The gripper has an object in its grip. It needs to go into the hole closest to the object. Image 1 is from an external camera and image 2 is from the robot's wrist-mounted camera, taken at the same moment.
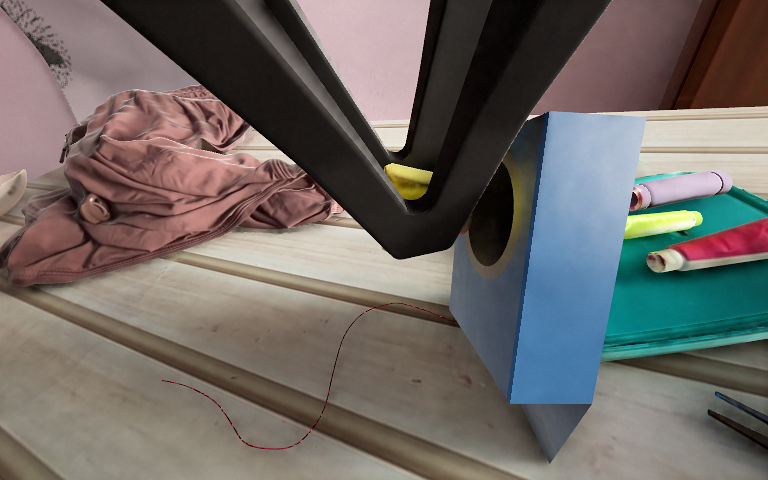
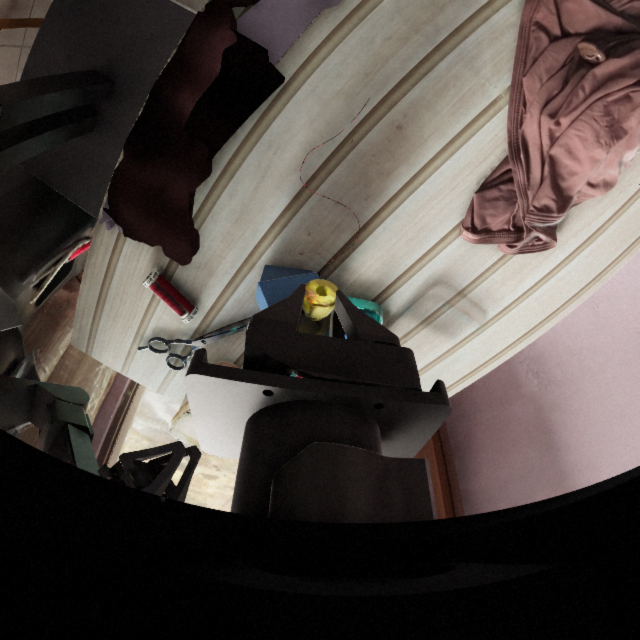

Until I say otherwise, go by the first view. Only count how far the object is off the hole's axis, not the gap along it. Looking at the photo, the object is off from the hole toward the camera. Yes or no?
No
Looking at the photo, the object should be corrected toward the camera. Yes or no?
Yes
